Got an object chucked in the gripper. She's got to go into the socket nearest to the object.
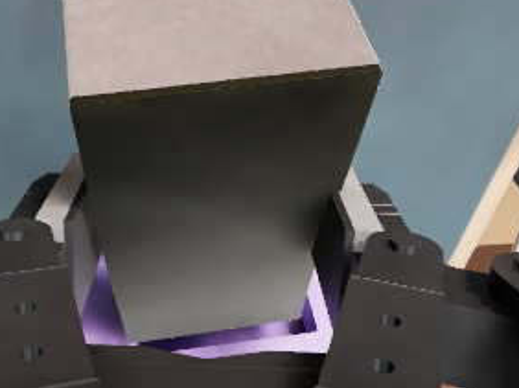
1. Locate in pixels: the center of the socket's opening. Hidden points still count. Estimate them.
(220, 295)

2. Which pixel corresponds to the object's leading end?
(208, 288)

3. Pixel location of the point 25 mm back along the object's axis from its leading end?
(209, 251)

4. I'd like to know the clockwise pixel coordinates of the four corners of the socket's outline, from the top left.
(129, 262), (297, 241), (317, 331), (136, 356)

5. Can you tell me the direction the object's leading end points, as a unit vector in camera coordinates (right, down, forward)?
[0.00, 0.60, 0.80]

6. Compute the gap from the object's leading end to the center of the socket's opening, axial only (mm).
1 mm

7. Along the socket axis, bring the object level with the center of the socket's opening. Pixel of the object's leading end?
(208, 289)

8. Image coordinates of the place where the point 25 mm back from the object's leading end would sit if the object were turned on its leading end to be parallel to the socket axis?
(207, 251)

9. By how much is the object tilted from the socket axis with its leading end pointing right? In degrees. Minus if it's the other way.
-1.0

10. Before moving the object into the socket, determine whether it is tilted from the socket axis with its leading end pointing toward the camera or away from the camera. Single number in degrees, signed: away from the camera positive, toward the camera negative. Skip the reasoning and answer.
0.0

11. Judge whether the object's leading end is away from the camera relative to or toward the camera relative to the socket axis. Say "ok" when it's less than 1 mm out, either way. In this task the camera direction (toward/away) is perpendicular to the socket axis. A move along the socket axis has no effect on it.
away

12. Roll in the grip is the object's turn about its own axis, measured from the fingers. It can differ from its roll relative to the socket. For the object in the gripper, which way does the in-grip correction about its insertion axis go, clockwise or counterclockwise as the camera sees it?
clockwise

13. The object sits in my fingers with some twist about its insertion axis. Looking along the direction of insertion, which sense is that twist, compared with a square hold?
Counterclockwise
